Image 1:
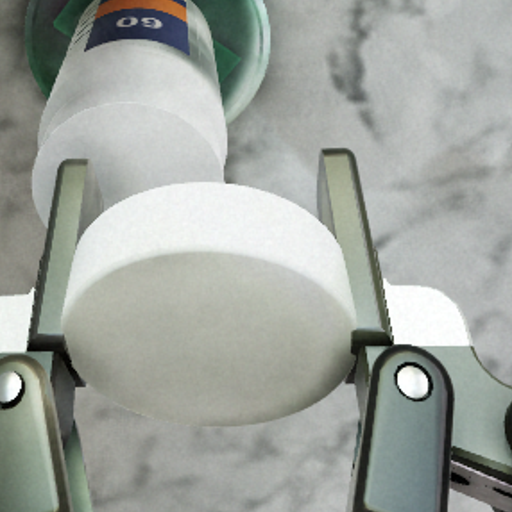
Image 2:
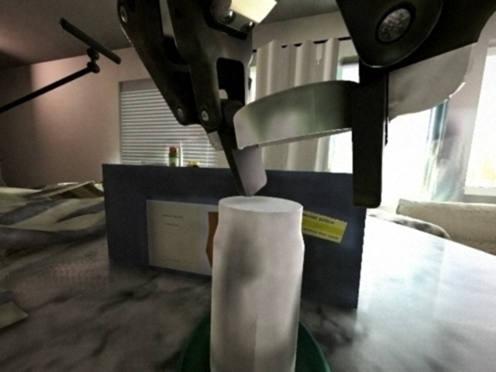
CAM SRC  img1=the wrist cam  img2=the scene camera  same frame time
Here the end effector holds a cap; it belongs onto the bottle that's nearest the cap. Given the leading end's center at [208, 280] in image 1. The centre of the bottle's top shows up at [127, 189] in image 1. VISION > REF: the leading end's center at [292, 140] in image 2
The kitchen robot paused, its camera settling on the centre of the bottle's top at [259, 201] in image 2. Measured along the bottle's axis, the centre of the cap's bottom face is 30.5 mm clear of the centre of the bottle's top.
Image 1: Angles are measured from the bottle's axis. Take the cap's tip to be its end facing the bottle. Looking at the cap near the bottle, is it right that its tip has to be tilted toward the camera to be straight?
No
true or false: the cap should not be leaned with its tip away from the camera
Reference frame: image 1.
false
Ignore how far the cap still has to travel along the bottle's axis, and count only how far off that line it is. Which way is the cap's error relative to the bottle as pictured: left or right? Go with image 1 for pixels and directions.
Right
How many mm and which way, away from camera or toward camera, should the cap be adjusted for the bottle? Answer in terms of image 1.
0.9 mm away from the camera.
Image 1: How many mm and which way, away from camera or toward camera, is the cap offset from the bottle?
0.9 mm toward the camera.
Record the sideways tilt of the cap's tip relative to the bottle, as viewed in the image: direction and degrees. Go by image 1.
Right, 2.6°
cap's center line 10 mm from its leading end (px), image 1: [208, 330]
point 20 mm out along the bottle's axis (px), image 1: [121, 246]
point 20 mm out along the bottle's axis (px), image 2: [261, 164]
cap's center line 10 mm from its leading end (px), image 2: [290, 116]
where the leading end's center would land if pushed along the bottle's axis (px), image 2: [287, 207]
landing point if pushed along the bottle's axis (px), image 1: [200, 186]
